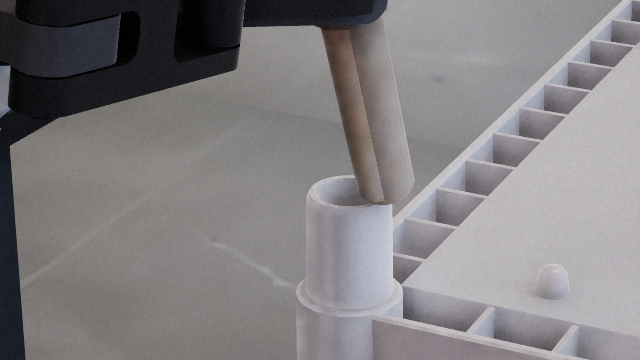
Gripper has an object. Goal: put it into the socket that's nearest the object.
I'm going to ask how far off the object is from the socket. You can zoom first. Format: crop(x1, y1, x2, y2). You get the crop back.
crop(230, 0, 520, 290)
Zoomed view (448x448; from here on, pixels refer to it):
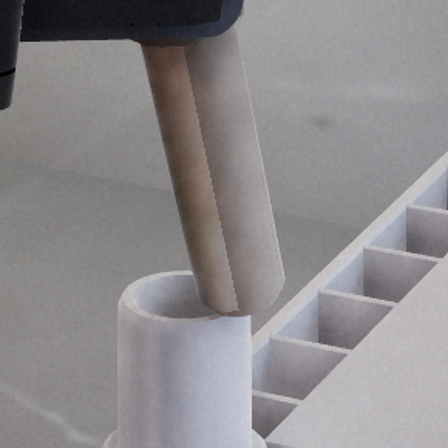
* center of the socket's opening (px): (184, 296)
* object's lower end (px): (242, 299)
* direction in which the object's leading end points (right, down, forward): [0.19, 0.84, 0.52]
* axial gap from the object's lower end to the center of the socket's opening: 2 mm
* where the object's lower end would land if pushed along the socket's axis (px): (241, 312)

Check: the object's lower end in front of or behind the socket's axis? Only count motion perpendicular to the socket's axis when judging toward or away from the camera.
in front

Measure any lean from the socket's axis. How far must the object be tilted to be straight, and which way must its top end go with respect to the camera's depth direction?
7.4 degrees, top end away from the camera

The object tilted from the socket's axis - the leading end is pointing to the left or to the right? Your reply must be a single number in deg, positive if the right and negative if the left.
10.4

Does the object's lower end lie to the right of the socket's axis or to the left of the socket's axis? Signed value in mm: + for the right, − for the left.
9

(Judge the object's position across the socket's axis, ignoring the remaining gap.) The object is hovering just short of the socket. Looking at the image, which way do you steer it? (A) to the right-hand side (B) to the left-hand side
B
